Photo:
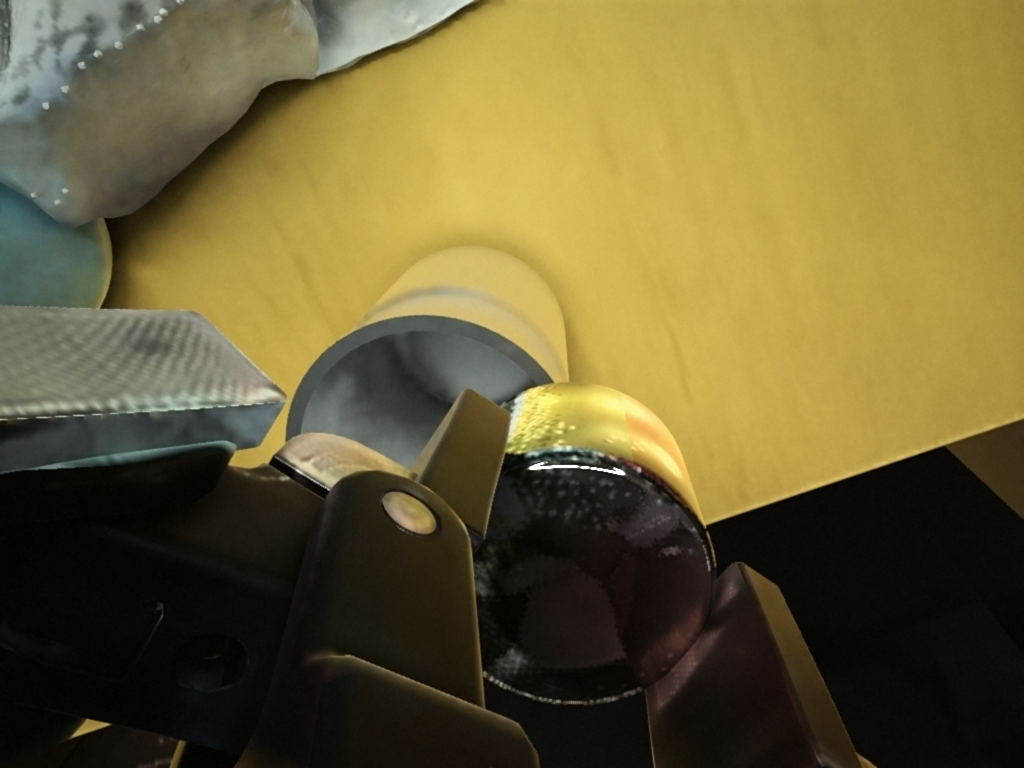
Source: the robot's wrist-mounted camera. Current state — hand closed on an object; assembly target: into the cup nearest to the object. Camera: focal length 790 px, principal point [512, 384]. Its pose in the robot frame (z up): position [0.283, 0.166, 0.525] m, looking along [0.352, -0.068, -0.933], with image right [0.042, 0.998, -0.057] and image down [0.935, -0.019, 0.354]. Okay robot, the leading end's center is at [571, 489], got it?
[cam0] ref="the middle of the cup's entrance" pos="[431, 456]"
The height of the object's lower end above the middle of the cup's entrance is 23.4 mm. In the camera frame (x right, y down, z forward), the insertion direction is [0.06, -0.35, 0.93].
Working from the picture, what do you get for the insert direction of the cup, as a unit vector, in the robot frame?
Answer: [0.00, 0.00, -1.00]
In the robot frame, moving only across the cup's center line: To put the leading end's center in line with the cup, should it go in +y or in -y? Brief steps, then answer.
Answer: Move right ≈ -25.7 mm, along [0.20, 0.98, 0.00]
Move away from the camera ≈ 10.2 mm, along [0.98, -0.20, 0.00]
y: -25.7 × 0.98 + 10.2 × -0.2 = -27.2 mm
=> -y
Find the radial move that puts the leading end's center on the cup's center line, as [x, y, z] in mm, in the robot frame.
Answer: [4.9, -27.2, 0.0]
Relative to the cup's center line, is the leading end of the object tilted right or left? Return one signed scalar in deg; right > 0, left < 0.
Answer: 2
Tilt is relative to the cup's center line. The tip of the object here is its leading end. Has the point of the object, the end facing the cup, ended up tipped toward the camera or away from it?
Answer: Away from it
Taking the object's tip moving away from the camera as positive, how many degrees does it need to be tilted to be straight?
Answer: -5°
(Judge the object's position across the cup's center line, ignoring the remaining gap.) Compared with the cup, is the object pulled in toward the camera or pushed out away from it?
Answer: Pulled in
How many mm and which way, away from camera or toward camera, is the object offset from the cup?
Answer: 10.2 mm toward the camera.
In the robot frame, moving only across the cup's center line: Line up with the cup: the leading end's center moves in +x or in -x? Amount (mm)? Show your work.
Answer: Move right ≈ -25.7 mm, along [0.20, 0.98, 0.00]
Move away from the camera ≈ 10.2 mm, along [0.98, -0.20, 0.00]
x: -25.7 × 0.2 + 10.2 × 0.98 = 4.9 mm
=> +x, 4.9 mm
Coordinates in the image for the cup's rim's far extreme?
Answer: [416, 566]
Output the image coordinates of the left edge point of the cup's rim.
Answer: [301, 434]
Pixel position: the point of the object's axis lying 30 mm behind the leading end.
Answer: [571, 584]
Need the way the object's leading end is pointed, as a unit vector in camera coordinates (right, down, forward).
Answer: [0.07, -0.27, 0.96]
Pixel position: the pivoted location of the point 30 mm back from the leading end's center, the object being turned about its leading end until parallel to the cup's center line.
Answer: [574, 601]
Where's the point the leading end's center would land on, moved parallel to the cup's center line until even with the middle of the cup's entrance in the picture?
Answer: [569, 431]
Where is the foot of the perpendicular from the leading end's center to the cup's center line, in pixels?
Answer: [410, 516]
